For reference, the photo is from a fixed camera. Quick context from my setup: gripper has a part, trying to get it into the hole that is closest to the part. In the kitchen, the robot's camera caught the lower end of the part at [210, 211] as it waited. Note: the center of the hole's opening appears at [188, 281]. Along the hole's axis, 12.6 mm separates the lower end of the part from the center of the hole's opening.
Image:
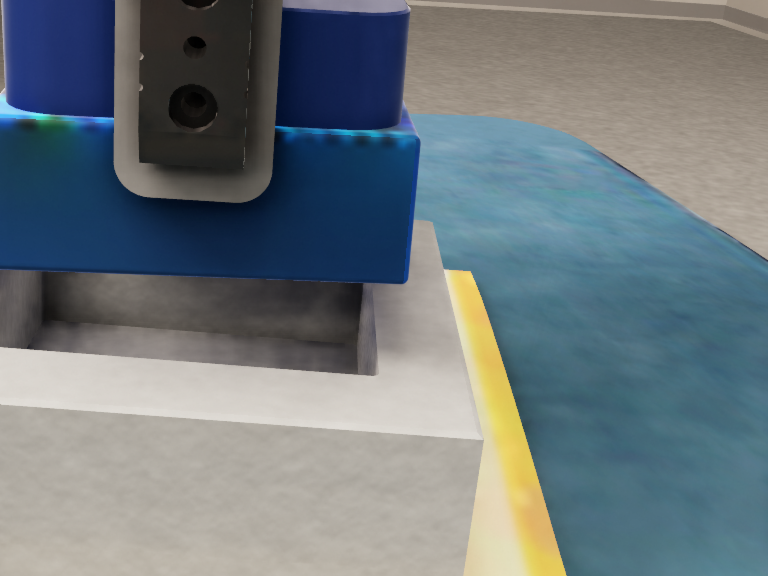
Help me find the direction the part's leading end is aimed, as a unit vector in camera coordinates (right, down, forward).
[-0.08, 0.92, 0.38]
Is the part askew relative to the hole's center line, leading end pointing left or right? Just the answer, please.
right
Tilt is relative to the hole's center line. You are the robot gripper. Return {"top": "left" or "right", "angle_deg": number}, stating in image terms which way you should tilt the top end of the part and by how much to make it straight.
{"top": "right", "angle_deg": 2}
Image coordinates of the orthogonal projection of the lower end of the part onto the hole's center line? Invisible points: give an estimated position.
[192, 213]
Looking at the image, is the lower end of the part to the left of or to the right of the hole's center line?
right
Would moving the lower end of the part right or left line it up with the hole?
left
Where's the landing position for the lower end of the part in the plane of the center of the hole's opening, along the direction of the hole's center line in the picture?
[206, 277]
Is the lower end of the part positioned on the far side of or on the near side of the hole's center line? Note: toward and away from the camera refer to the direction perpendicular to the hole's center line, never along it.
far side
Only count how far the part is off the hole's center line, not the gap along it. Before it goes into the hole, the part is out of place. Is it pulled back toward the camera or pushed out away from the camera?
Pushed out
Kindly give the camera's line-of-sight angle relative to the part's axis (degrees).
71°
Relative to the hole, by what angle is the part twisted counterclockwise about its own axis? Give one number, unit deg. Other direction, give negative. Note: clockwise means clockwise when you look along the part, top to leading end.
3
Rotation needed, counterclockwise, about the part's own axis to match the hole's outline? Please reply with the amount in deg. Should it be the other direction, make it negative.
-3
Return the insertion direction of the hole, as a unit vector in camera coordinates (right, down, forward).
[-0.10, 0.93, 0.37]
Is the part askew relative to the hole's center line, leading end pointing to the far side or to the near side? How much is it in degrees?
far side, 1°
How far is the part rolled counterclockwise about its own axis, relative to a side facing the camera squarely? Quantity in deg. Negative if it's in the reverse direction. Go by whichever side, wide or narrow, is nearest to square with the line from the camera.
-2
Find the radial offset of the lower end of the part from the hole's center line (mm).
3.7 mm
